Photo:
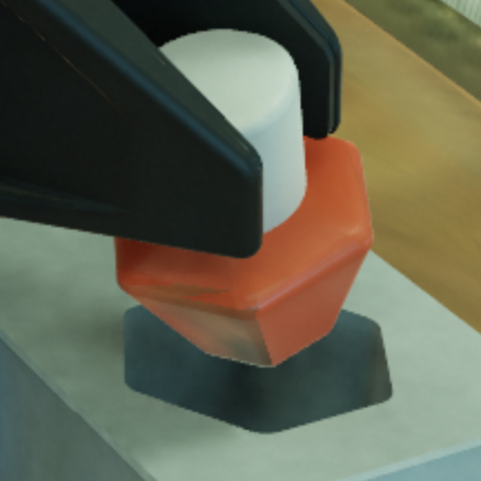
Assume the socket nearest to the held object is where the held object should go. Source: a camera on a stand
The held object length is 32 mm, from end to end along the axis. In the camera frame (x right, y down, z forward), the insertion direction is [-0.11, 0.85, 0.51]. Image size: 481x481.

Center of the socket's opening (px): [256, 353]
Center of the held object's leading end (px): [265, 317]
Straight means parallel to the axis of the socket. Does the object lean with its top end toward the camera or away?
toward
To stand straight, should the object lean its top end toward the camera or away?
away
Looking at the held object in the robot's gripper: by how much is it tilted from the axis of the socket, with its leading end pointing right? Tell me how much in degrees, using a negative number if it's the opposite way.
14
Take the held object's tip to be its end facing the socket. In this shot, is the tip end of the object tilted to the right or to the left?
It's tilted to the right.
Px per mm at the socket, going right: 9.5
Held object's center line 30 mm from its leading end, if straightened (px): [290, 54]
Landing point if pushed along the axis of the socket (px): [262, 355]
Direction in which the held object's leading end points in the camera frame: [0.13, 0.68, 0.72]
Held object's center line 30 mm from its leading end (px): [212, 98]
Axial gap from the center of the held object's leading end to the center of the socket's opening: 4.6 mm
